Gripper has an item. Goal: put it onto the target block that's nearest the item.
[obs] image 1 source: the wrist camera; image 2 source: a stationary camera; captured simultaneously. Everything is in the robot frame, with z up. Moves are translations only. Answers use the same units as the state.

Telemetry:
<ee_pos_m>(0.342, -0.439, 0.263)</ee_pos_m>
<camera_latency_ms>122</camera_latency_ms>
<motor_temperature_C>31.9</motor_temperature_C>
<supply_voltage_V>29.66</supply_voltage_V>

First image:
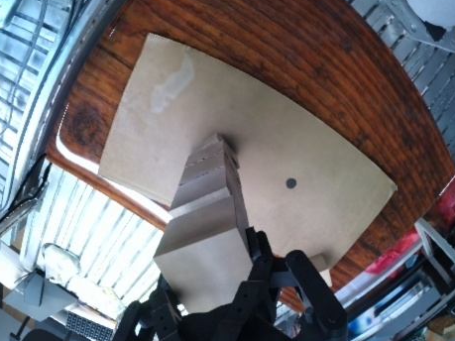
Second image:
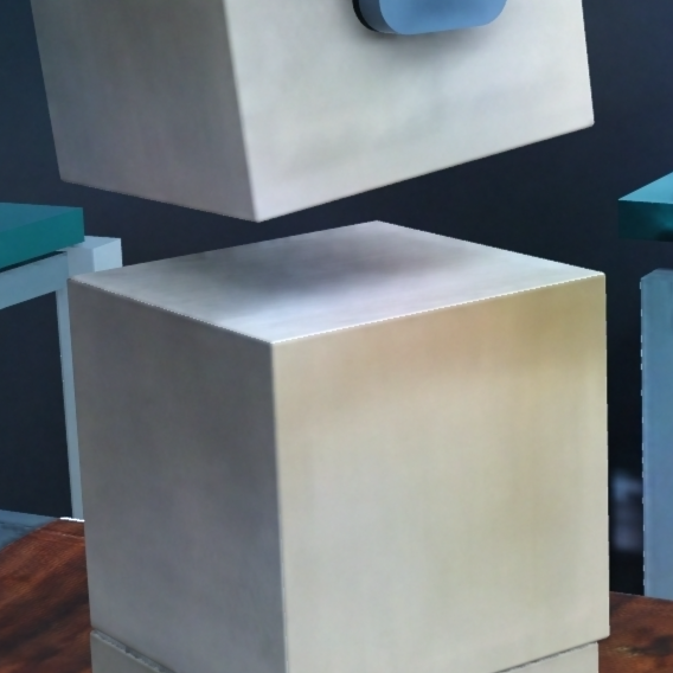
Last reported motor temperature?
31.9 C
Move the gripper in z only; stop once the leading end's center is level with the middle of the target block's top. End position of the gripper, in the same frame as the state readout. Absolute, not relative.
(0.342, -0.439, 0.245)
